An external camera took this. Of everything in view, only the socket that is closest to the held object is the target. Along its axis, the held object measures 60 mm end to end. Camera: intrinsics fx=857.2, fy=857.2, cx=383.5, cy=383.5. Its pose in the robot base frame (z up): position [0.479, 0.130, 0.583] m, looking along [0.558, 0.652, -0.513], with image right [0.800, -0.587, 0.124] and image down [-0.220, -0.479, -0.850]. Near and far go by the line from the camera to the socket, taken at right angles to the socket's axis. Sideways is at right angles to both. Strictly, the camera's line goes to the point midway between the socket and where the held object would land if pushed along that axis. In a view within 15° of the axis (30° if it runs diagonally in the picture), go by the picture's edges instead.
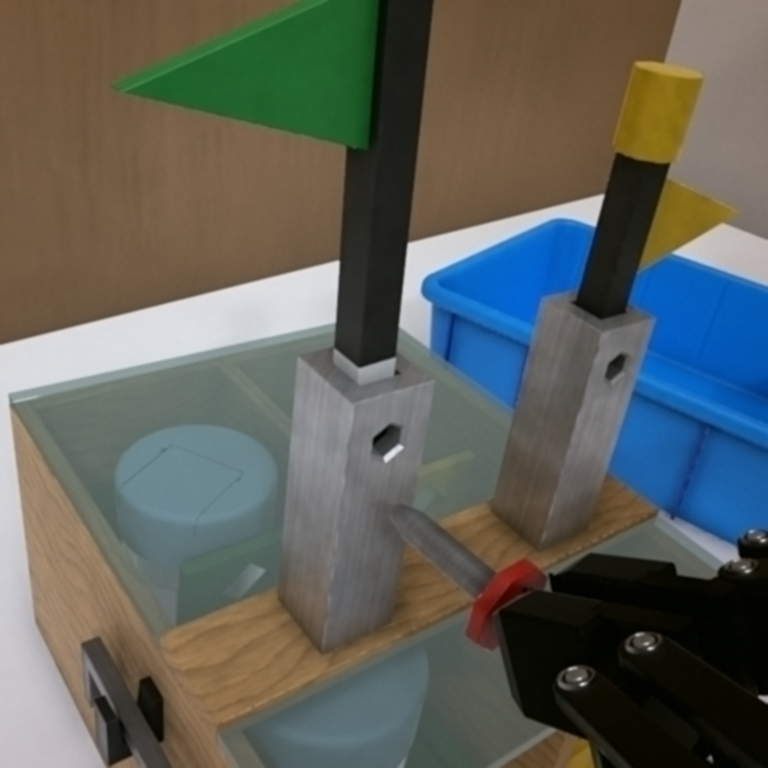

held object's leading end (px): x=395, y=509
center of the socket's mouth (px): x=388, y=442
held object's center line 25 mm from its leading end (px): x=492, y=592
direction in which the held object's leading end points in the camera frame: [-0.65, -0.47, 0.60]
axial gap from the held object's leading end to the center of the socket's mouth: 12.9 mm
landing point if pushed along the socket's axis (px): x=356, y=472
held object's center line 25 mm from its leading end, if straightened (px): x=484, y=595
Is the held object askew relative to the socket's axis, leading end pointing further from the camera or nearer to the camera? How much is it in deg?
nearer, 3°
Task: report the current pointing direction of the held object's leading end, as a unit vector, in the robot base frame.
[-0.08, 1.00, 0.01]
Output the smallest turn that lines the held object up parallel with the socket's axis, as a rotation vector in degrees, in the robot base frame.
[-1, 0, -5]
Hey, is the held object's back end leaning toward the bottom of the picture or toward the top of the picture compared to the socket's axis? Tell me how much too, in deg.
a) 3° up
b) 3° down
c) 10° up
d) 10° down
a
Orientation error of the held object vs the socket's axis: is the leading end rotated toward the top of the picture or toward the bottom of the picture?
down
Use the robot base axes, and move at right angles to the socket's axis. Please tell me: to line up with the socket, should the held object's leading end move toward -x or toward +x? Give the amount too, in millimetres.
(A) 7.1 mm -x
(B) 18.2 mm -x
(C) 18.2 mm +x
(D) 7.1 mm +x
D
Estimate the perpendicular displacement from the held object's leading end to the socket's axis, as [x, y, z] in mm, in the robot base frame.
[7.1, 0.0, 4.9]
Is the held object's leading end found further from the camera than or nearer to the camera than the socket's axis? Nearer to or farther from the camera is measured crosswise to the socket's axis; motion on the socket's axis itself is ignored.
nearer
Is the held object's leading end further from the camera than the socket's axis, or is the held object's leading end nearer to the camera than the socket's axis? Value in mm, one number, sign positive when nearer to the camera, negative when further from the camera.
1.1
